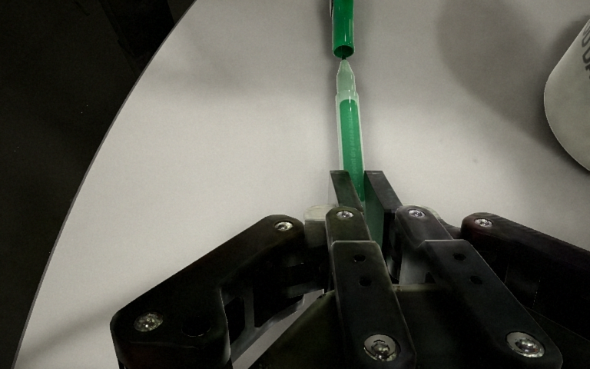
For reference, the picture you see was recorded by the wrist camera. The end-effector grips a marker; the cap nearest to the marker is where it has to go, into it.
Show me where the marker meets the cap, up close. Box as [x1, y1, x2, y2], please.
[290, 10, 390, 110]
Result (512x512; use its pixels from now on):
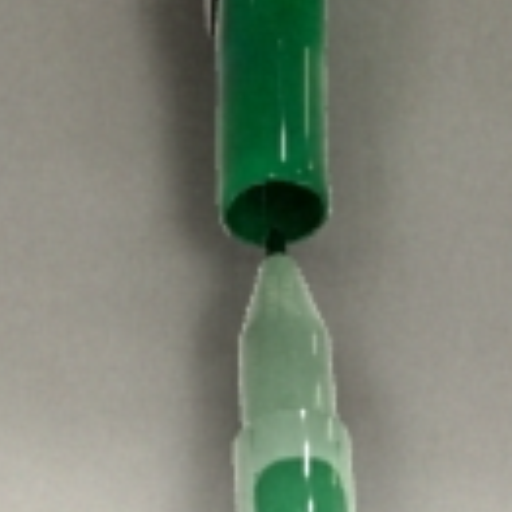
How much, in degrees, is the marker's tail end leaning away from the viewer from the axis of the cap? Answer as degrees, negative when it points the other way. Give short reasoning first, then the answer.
Leading end at (274, 221)
20 mm back along its center line: (287, 397)
If it were straight, that would be at (283, 405)
The difference has a component of 7.0 px toward the viewer
At about 6.28 px/mm, that's 7.0 / 6.28 = 1.1 mm
Its tail end leans asin(1.1 / 20) = 3° that way, so its leading end points away from the viewer
So: -3
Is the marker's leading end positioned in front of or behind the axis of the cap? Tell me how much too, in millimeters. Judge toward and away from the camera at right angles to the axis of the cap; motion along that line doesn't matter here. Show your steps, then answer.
Leading end at (274, 221), cap at (274, 213)
Gap along the axis ≈ 0.3 mm
Pushed straight in, it lands at (274, 218)
Its miss has a component of 5.4 px away from the viewer
Scale that way ≈ 6.89 px/mm
Offset = 5.4 / 6.89 = 0.8 mm
So: 0.8 mm behind
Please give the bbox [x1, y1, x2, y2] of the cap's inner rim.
[227, 181, 322, 243]
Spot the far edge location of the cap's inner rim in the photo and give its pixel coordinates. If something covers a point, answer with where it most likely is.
(276, 243)
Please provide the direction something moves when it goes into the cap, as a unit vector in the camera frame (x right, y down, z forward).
[0.00, -0.93, 0.36]
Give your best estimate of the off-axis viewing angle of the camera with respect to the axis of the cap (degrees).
52
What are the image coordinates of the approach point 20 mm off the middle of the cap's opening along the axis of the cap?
(284, 397)
